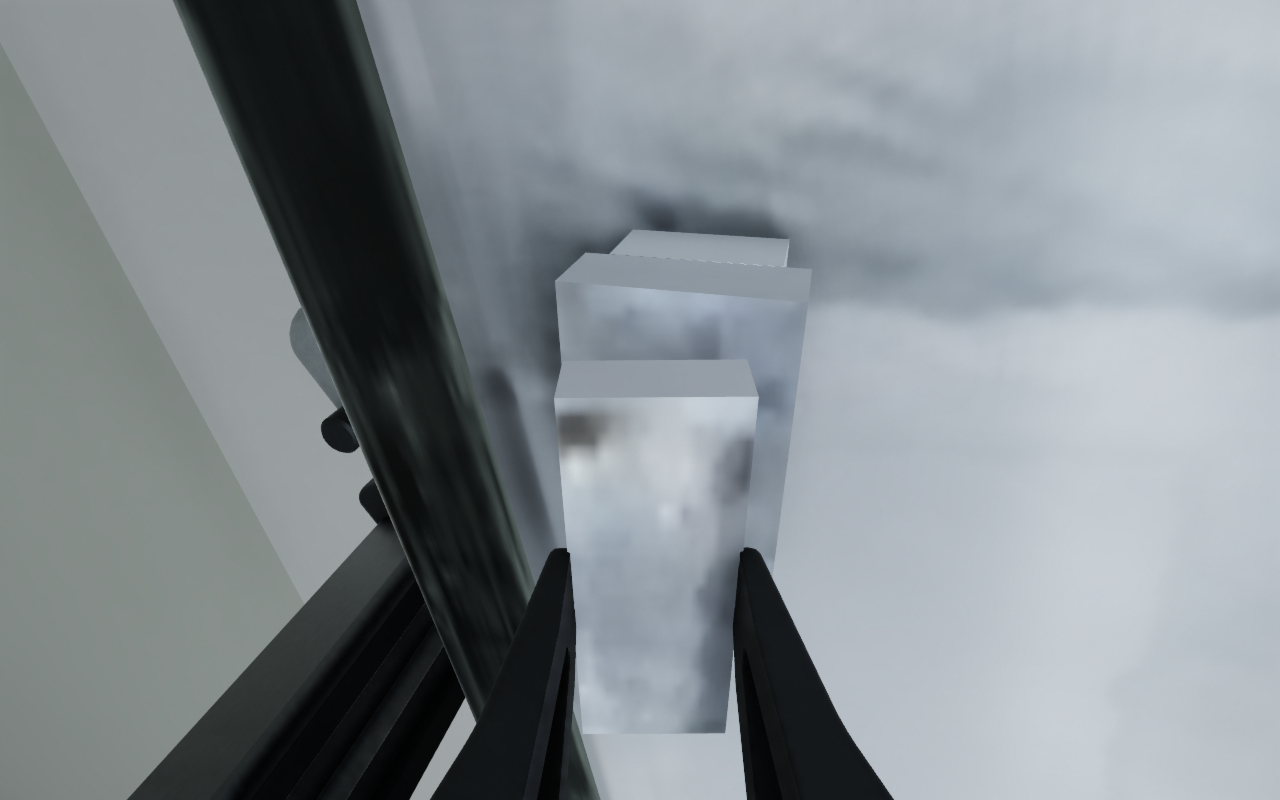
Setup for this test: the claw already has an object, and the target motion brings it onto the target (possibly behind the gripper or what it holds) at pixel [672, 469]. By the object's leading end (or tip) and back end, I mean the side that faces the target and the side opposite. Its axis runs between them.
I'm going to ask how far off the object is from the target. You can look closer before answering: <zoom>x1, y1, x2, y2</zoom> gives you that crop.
<zoom>320, 130, 990, 800</zoom>
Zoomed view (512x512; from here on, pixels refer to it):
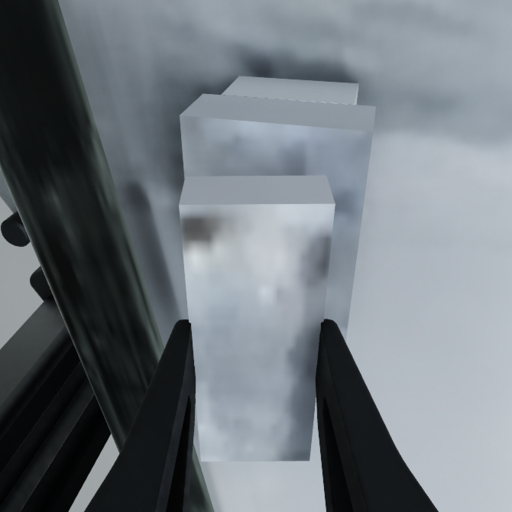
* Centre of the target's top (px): (269, 259)
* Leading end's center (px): (255, 319)
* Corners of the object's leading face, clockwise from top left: (185, 176), (326, 175), (305, 422), (204, 423)
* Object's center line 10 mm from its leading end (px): (255, 350)
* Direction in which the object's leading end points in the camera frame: [0.00, -0.51, 0.86]
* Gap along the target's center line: 16.9 mm
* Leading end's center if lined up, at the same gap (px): (254, 300)
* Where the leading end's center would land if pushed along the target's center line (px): (269, 277)
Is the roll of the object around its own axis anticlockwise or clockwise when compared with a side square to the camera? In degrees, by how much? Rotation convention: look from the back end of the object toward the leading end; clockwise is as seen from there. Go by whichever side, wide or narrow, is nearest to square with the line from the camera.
Clockwise, 1 degree
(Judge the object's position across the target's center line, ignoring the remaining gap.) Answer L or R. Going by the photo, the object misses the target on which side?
R
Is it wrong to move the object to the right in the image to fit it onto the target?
Yes
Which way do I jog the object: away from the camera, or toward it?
toward
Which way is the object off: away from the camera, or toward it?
away
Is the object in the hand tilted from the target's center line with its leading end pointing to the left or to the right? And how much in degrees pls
Left, 14 degrees
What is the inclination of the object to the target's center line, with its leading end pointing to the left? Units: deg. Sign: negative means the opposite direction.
+14
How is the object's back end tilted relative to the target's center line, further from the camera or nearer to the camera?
Nearer
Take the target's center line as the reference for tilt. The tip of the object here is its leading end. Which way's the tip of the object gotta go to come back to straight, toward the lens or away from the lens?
Toward
